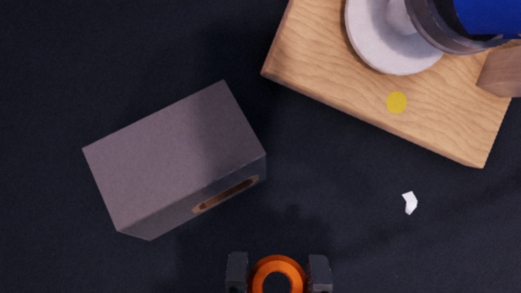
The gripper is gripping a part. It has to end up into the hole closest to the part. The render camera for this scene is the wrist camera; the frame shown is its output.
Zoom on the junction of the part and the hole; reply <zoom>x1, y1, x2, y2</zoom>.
<zoom>140, 93, 340, 293</zoom>
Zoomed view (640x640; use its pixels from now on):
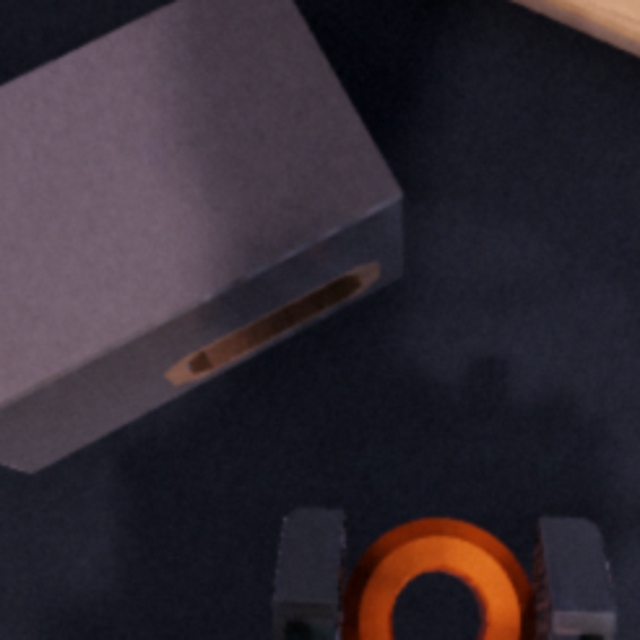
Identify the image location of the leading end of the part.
[391, 531]
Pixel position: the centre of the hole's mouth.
[276, 324]
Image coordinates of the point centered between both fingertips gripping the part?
[439, 580]
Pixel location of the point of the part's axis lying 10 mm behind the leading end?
[426, 598]
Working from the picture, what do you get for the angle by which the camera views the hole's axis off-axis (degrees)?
78°
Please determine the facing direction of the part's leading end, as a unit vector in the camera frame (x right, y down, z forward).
[-0.47, -0.84, 0.27]
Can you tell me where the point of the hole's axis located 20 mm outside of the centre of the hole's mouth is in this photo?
[339, 446]
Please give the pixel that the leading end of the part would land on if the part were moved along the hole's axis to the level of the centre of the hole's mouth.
[279, 317]
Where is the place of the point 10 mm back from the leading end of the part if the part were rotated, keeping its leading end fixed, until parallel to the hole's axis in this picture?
[426, 598]
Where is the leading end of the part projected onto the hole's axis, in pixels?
[386, 535]
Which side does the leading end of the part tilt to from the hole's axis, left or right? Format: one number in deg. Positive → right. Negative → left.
0
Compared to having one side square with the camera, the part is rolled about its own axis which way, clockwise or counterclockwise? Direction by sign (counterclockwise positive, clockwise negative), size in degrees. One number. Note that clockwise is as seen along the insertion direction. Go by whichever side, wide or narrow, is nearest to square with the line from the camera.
-2
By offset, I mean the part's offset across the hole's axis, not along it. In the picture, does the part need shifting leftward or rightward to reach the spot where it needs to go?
It needs shifting leftward.
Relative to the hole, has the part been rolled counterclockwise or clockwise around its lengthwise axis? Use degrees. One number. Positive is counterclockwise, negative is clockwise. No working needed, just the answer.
-2
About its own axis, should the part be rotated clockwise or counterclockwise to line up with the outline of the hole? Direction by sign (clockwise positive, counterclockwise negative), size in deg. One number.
-2
